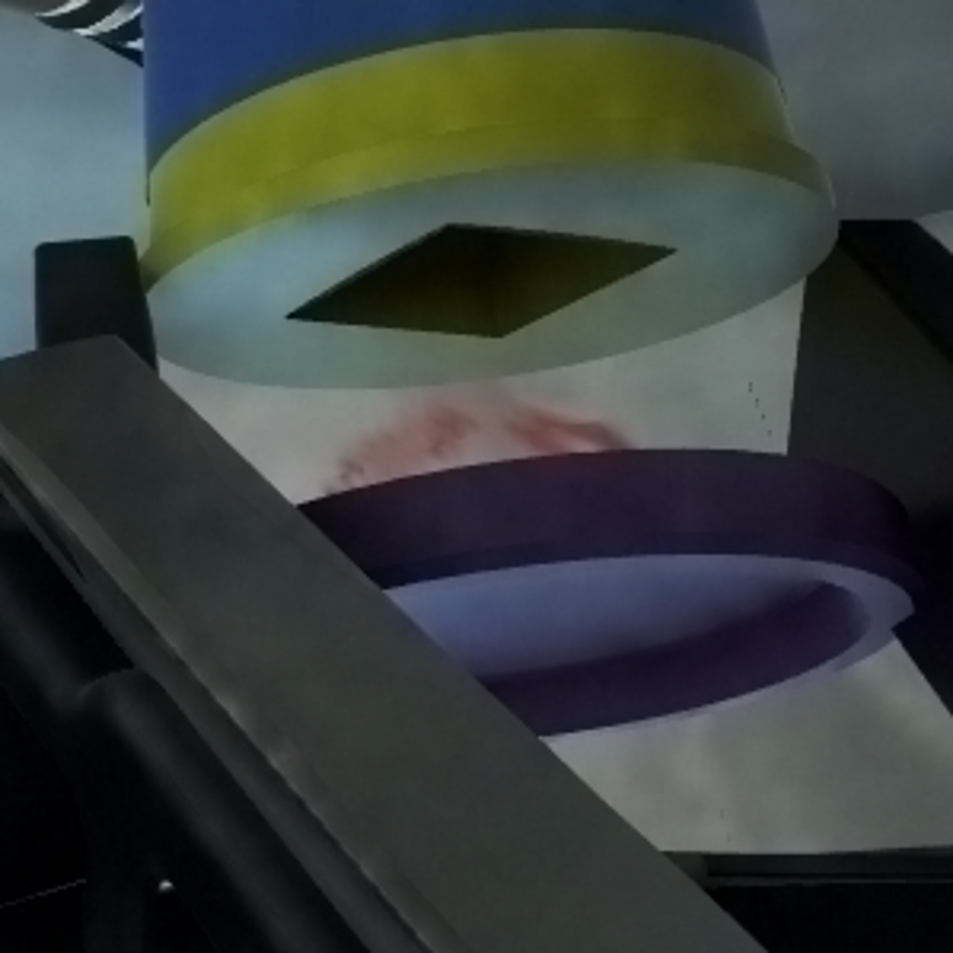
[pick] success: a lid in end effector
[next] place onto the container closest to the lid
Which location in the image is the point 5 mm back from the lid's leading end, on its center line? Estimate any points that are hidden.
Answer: (514, 652)
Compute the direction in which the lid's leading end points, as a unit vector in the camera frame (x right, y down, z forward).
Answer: [-0.07, -0.91, 0.41]
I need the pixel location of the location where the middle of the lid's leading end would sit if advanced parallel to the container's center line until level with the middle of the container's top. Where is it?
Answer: (461, 294)
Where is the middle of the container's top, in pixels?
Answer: (477, 290)
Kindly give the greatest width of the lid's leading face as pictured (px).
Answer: 792 px
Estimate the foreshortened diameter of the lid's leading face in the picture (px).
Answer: 209 px
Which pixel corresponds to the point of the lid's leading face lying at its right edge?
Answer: (907, 526)
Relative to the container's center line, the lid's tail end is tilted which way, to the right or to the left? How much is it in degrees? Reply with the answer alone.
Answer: Right, 1 degree
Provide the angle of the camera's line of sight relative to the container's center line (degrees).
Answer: 73 degrees
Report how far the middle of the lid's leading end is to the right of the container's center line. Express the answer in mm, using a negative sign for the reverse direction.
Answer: -1
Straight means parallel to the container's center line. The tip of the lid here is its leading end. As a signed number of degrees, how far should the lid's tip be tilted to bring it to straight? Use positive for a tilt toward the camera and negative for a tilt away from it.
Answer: +5°
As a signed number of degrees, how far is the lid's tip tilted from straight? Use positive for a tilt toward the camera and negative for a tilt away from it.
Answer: -5°
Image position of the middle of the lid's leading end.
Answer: (502, 579)
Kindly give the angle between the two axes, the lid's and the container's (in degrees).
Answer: 5 degrees
